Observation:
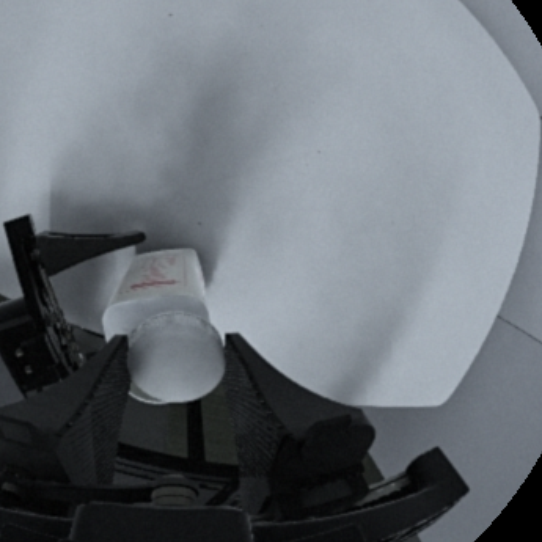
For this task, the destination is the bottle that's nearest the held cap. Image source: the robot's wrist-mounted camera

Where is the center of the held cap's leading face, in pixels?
[176, 352]
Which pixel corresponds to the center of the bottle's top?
[155, 377]
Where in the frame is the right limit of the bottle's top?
[193, 380]
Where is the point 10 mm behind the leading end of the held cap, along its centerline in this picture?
[176, 366]
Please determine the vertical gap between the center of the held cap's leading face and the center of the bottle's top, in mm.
3
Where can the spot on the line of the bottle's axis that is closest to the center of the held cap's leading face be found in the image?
[154, 381]
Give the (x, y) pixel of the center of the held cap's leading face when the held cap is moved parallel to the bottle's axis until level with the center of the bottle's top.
[176, 349]
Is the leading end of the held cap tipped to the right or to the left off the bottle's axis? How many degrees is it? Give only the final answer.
0°
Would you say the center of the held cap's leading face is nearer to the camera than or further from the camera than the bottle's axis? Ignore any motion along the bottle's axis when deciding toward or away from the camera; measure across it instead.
Nearer
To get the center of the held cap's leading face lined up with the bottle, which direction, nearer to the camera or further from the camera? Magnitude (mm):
18 mm further
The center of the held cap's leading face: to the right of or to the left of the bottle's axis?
Right
